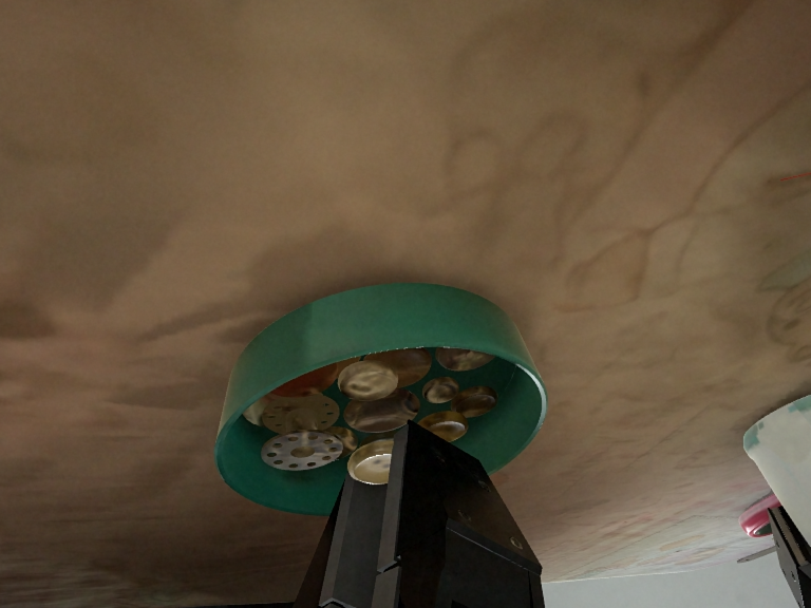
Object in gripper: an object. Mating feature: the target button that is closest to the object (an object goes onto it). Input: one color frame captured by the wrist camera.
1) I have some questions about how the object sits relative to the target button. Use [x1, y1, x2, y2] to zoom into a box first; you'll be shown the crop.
[300, 360, 460, 520]
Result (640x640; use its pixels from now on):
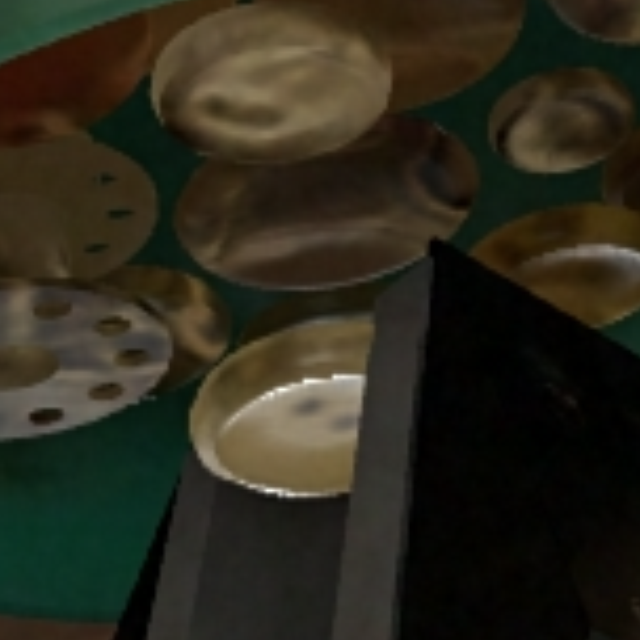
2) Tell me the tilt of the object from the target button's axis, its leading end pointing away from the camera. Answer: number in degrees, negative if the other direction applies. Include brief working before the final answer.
Leading end at [328, 383]
10 mm back along its center line: [337, 518]
If it were straight, that would be at [349, 521]
The difference has a component of 4.0 px towards the camera
At about 5.81 px/mm, that's 4.0 / 5.81 = 0.7 mm
Its back end leans asin(0.7 / 10) = 4° that way, so its leading end points away from the camera
Final answer: 4
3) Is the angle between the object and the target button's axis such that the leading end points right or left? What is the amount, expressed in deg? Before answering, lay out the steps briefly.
Leading end at [328, 383]
10 mm back along its center line: [337, 518]
If it were straight, that would be at [349, 521]
The difference has a component of 11.4 px left
At about 14.83 px/mm, that's 11.4 / 14.83 = 0.8 mm
Its back end leans asin(0.8 / 10) = 5° that way, so its leading end points right
Final answer: 5° right
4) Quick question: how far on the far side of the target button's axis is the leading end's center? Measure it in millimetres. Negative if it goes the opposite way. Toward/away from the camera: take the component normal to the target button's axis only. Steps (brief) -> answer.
Leading end at [328, 383], target button at [330, 217]
Gap along the axis ≈ 9.9 mm
Pushed straight on, it lands at [310, 259]
Its miss has a component of 37.5 px away from the camera
Scale that way ≈ 6.81 px/mm
Offset = 37.5 / 6.81 = 5.5 mm
Final answer: 5.5
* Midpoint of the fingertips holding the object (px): [447, 453]
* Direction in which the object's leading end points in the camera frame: [-0.09, -0.68, 0.73]
